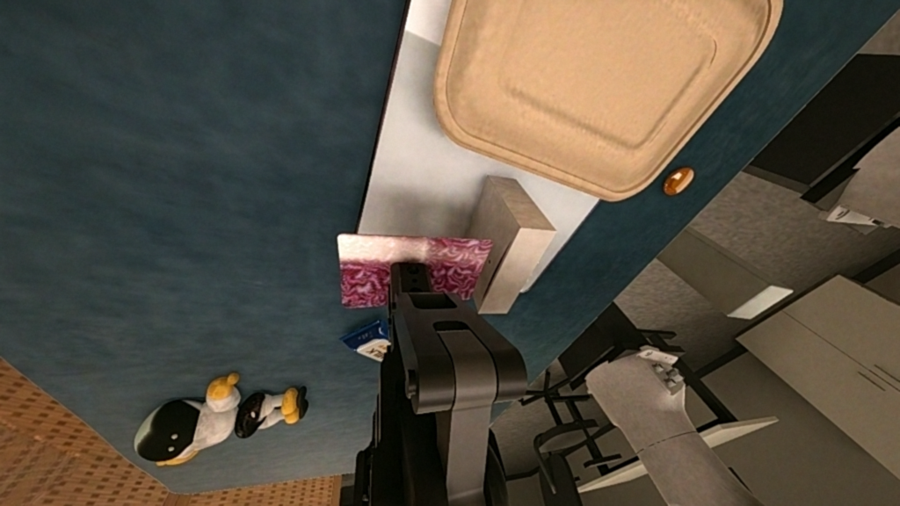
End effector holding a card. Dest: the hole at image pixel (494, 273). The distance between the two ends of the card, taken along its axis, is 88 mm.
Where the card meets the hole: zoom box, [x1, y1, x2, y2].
[290, 140, 600, 450]
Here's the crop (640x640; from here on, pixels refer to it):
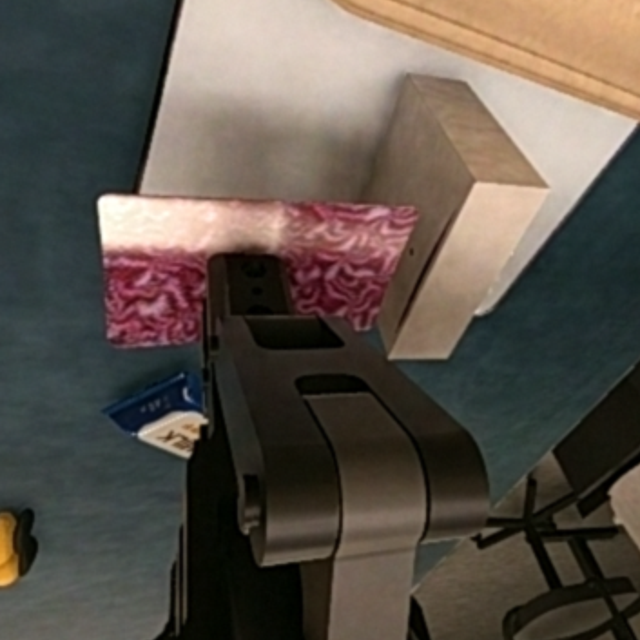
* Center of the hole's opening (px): [421, 276]
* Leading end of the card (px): [393, 273]
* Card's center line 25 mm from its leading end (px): [319, 273]
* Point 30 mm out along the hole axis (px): [345, 273]
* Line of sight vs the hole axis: 63.4°
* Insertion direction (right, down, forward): [0.96, 0.05, 0.29]
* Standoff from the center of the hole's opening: 20 mm
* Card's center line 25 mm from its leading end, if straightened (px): [319, 270]
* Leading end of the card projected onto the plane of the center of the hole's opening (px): [448, 275]
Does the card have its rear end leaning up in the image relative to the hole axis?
No
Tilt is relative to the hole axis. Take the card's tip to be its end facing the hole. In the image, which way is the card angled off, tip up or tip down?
Tip up
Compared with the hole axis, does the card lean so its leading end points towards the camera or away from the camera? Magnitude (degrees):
0.1° away
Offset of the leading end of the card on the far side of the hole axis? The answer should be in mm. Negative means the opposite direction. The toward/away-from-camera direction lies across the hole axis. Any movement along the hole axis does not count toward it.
-19
